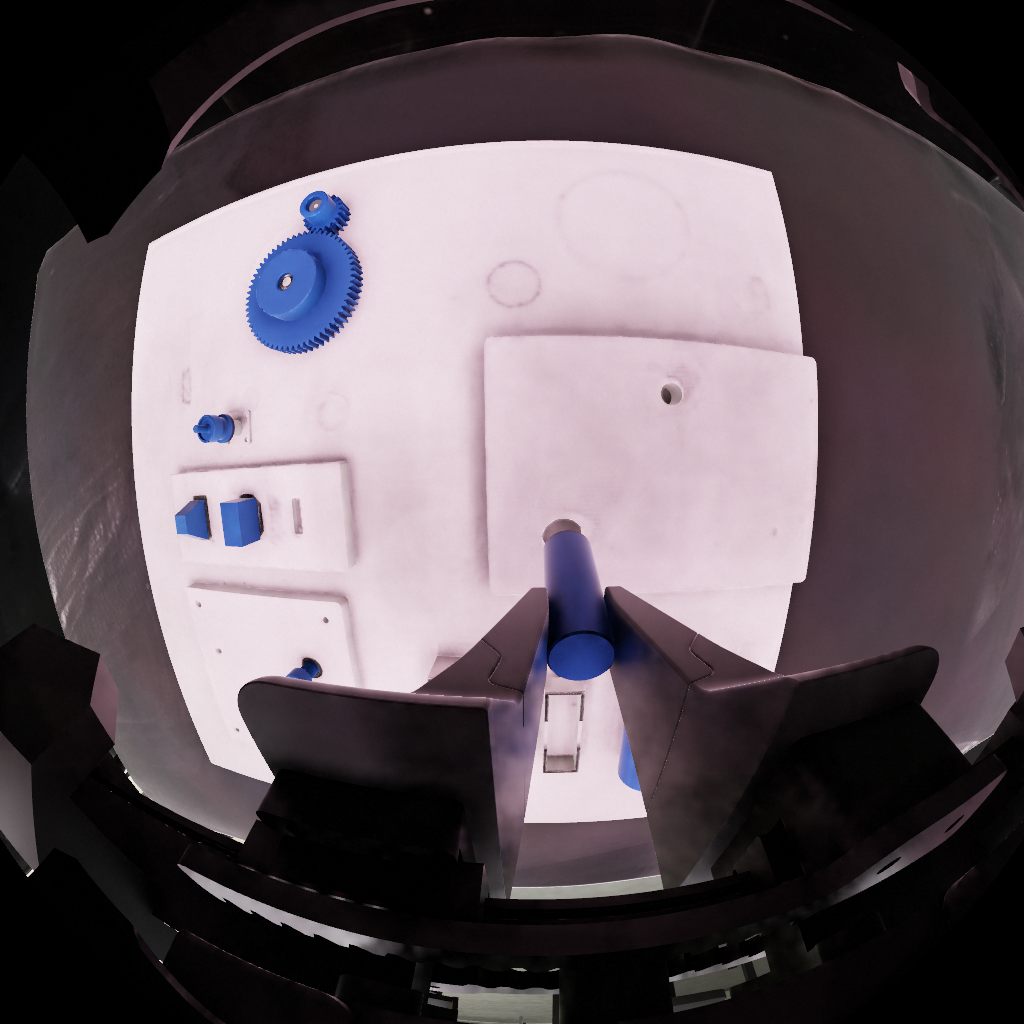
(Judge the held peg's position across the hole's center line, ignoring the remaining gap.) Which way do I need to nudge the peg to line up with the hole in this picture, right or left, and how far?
Right, 0.9 mm
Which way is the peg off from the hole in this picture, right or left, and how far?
Left, 0.9 mm
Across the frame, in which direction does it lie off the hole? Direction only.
left
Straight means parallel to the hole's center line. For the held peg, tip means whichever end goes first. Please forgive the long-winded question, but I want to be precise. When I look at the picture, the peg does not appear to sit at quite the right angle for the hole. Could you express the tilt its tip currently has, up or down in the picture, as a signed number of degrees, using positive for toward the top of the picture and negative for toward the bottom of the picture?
+14°
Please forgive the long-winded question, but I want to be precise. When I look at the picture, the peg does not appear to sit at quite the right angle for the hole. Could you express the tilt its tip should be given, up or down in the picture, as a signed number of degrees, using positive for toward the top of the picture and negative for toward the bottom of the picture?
-14°
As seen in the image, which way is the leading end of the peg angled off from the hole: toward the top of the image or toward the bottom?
top
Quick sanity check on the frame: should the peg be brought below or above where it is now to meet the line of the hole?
Below
